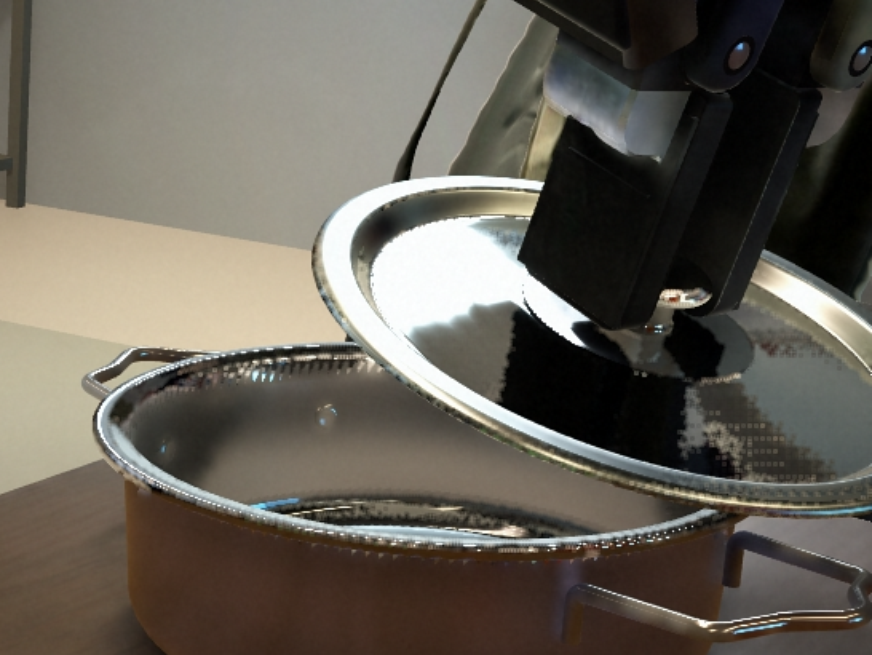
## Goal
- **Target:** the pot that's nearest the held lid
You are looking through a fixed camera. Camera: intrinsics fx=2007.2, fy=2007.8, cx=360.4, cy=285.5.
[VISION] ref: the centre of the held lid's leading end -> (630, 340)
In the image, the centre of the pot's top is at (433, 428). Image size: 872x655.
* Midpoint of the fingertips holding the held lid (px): (622, 287)

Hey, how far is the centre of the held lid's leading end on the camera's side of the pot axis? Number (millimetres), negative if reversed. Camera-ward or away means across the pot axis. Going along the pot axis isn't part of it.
-12

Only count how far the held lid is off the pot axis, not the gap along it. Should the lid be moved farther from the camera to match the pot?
No
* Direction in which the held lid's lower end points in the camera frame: [-0.24, 0.88, 0.42]
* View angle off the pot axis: 73°

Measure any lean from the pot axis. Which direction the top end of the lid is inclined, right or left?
It is inclined to the right.

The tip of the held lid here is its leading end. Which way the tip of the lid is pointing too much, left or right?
It points too much to the left.
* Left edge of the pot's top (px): (100, 398)
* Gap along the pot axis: 13 mm
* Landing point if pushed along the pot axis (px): (622, 421)
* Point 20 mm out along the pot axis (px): (443, 296)

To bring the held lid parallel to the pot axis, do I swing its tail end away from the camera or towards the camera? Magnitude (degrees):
Away, 11°
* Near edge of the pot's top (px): (405, 544)
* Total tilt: 16°
